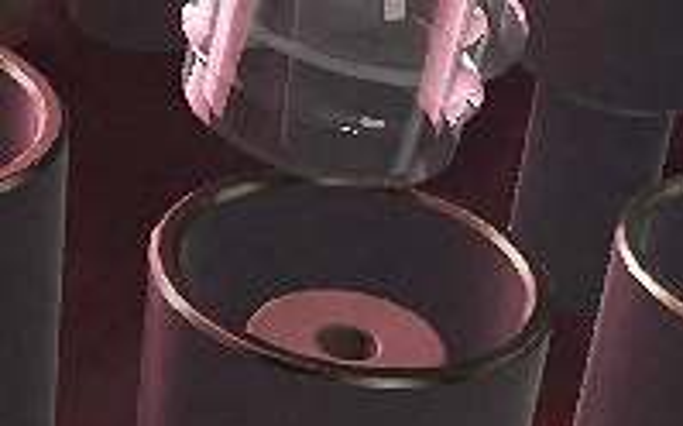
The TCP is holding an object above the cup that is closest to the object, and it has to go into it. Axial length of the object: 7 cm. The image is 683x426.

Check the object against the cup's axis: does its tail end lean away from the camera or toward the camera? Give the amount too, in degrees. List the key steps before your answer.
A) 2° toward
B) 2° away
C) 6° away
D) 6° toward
Bottom at (322, 109)
10 mm back along its center line: (346, 14)
If it were straight, that would be at (335, 10)
The difference has a component of 1.5 px toward the camera
At about 4.78 px/mm, that's 1.5 / 4.78 = 0.3 mm
Its tail end leans asin(0.3 / 10) = 2° that way, so its bottom points away from the camera
Answer: A
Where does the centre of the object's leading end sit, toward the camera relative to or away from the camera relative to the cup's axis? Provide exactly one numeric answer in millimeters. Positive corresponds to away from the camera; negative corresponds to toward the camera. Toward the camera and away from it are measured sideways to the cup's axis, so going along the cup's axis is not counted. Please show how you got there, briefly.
Bottom at (322, 109), cup at (359, 266)
Gap along the axis ≈ 16.6 mm
Pushed straight in, it lands at (303, 261)
Its miss has a component of 4.7 px toward the camera
Scale that way ≈ 5.34 px/mm
Offset = 4.7 / 5.34 = 0.9 mm
Answer: -0.9
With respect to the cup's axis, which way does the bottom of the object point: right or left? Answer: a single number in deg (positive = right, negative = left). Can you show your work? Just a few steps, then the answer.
Bottom at (322, 109)
10 mm back along its center line: (346, 14)
If it were straight, that would be at (335, 10)
The difference has a component of 11.6 px right
At about 11.56 px/mm, that's 11.6 / 11.56 = 1.0 mm
Its tail end leans asin(1.0 / 10) = 6° that way, so its bottom points left
Answer: -6
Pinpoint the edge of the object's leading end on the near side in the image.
(311, 179)
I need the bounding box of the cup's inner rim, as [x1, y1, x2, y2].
[178, 177, 531, 364]
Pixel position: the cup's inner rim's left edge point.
(178, 236)
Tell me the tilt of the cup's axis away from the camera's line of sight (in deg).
59°
